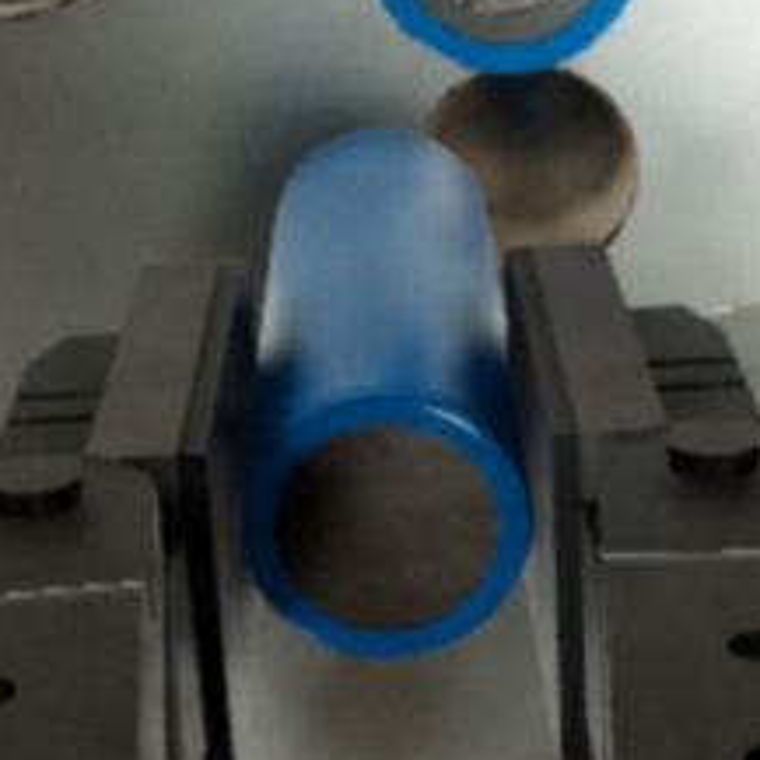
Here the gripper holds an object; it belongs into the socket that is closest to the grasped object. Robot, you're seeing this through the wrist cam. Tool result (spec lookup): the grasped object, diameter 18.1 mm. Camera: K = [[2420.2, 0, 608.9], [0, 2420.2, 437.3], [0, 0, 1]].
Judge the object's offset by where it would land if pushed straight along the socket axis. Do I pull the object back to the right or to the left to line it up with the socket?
right

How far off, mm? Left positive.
12 mm

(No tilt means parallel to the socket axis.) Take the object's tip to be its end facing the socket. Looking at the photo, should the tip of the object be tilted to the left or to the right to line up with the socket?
To the right.

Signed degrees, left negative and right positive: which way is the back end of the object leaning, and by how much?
+3°

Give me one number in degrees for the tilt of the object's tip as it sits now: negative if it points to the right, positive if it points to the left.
+3°

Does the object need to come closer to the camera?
Yes.

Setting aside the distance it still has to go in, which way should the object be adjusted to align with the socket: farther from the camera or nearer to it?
Nearer
